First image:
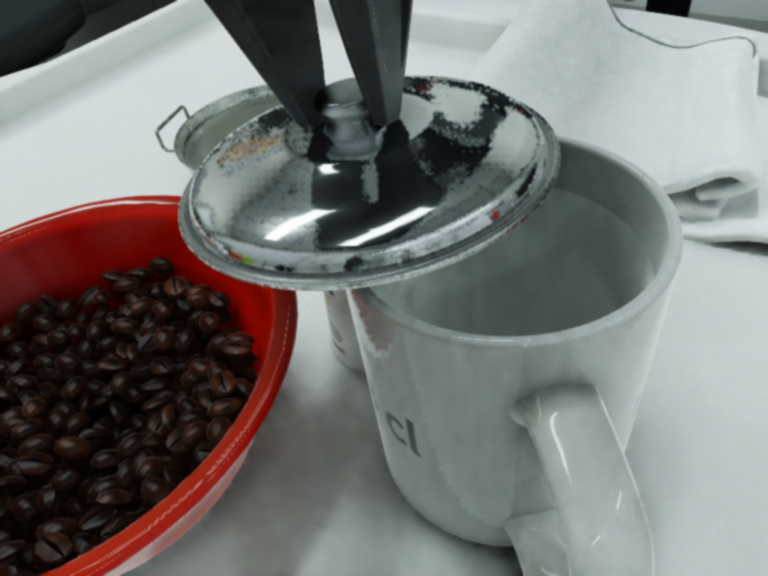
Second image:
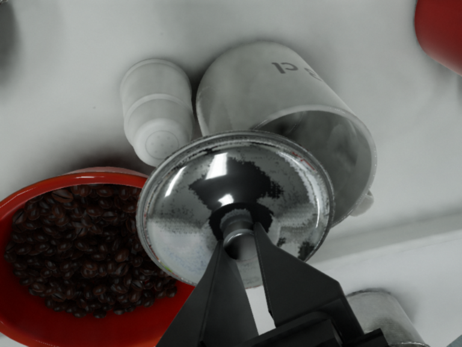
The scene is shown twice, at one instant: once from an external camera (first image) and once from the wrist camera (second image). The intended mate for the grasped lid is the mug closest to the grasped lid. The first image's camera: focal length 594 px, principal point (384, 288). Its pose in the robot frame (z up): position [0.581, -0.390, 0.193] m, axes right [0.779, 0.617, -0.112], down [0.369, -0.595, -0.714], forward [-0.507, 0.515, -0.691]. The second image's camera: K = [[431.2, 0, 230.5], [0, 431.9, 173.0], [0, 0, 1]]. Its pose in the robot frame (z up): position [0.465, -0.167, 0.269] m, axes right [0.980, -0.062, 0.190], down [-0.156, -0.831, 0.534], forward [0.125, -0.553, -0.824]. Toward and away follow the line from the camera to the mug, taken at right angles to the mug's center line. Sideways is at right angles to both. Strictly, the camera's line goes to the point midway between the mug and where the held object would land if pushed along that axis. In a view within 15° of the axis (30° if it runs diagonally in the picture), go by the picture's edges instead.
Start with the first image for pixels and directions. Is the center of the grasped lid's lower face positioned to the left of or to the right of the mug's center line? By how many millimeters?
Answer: 33.0 mm left
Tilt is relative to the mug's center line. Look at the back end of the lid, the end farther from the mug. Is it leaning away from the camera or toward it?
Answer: Away
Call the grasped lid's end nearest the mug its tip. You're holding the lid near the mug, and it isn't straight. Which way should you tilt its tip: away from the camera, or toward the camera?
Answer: away
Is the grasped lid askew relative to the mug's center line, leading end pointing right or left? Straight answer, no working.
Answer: right
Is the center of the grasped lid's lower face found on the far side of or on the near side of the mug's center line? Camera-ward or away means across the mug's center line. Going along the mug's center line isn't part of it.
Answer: far side
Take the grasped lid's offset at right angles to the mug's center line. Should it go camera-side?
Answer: Yes.
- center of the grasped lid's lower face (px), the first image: (364, 169)
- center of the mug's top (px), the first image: (502, 214)
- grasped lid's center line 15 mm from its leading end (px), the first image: (353, 113)
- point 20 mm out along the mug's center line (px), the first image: (505, 141)
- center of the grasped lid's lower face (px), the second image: (237, 217)
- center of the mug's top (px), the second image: (300, 180)
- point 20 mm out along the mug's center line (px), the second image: (315, 205)
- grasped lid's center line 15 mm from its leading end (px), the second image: (241, 238)
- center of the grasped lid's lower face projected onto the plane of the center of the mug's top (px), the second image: (234, 208)
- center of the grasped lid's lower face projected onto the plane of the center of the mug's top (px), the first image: (369, 194)
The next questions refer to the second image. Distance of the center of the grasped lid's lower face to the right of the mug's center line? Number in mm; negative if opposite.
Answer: -35.4
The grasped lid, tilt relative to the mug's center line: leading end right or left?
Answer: right
